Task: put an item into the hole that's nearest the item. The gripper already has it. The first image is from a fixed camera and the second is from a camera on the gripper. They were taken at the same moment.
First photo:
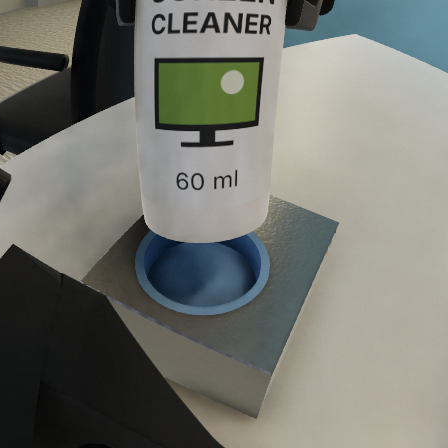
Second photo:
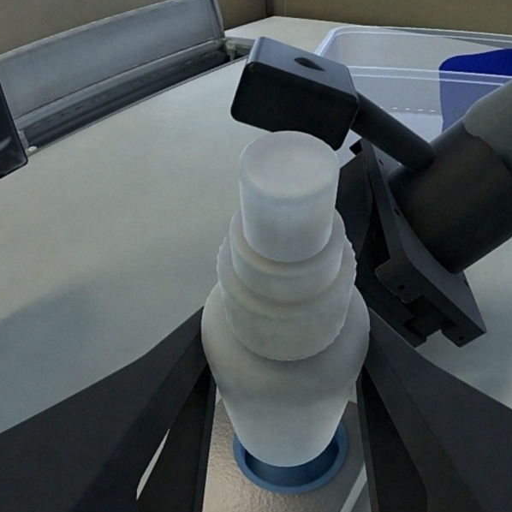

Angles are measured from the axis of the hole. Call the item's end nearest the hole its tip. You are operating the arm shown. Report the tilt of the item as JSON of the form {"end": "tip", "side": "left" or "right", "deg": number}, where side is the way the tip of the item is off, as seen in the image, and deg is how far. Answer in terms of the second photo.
{"end": "tip", "side": "left", "deg": 3}
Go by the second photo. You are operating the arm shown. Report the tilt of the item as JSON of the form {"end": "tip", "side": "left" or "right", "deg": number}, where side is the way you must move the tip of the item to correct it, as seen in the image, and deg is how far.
{"end": "tip", "side": "right", "deg": 3}
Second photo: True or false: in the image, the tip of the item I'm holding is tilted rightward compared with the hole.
False
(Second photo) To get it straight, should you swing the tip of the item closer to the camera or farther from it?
closer
